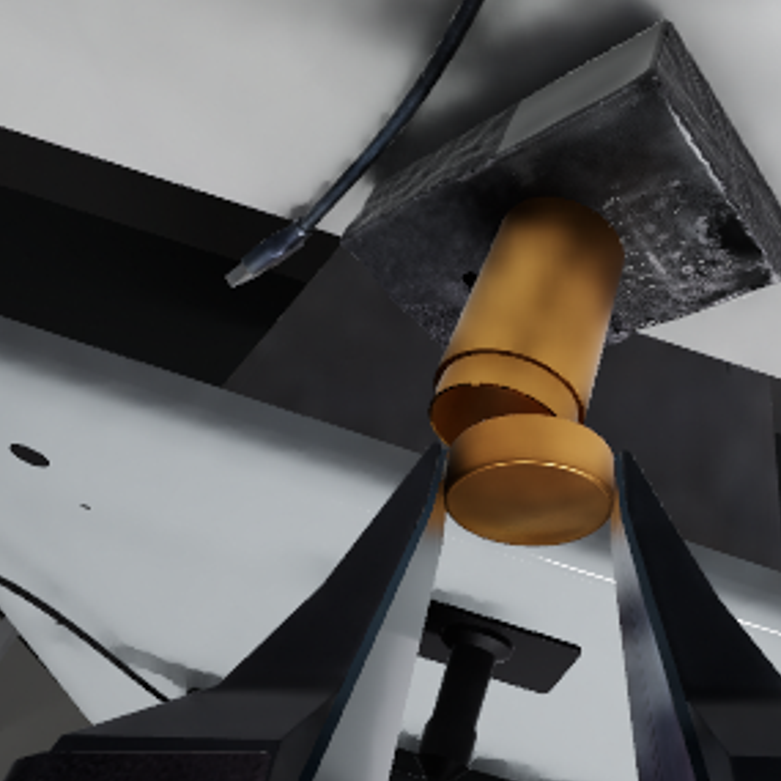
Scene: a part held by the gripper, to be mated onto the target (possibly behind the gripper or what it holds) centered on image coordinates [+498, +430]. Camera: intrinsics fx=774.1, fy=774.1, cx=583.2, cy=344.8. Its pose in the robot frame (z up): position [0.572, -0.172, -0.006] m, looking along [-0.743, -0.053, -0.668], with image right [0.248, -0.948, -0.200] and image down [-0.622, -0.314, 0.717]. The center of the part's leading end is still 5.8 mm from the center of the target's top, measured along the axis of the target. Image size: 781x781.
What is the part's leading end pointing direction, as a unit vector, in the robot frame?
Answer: [-0.03, 0.20, -0.98]

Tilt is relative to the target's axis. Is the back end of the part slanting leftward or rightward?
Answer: It slants rightward.

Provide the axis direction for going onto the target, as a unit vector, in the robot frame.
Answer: [0.00, 0.00, -1.00]

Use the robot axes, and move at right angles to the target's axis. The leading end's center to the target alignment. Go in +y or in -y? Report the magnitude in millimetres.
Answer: 8.4 mm +y

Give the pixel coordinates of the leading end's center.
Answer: [531, 463]

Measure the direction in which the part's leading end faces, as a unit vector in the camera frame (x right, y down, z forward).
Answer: [0.00, -0.74, 0.67]

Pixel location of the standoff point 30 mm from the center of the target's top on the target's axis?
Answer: [453, 561]

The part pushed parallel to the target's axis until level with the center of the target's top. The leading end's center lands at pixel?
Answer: [538, 440]
